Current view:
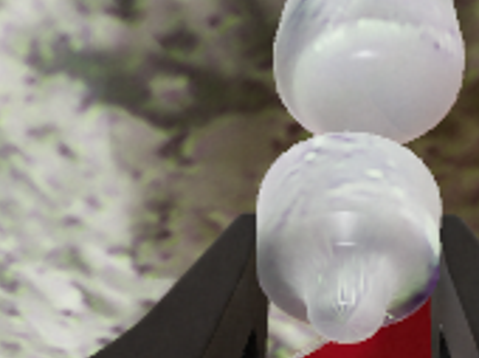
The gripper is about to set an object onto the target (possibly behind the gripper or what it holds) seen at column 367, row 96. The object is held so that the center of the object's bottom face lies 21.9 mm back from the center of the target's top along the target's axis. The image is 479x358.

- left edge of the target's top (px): (308, 94)
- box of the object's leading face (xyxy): [259, 128, 439, 264]
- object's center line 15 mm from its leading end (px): (347, 285)
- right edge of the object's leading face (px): (439, 202)
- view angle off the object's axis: 41 degrees
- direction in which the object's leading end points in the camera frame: [0.01, -0.48, 0.88]
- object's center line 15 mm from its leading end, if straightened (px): (345, 281)
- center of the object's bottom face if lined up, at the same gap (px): (365, 189)

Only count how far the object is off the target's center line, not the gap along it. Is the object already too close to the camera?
No

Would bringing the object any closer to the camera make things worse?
No

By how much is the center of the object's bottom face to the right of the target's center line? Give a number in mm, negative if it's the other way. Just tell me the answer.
-2.0

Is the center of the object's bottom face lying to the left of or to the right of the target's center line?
left
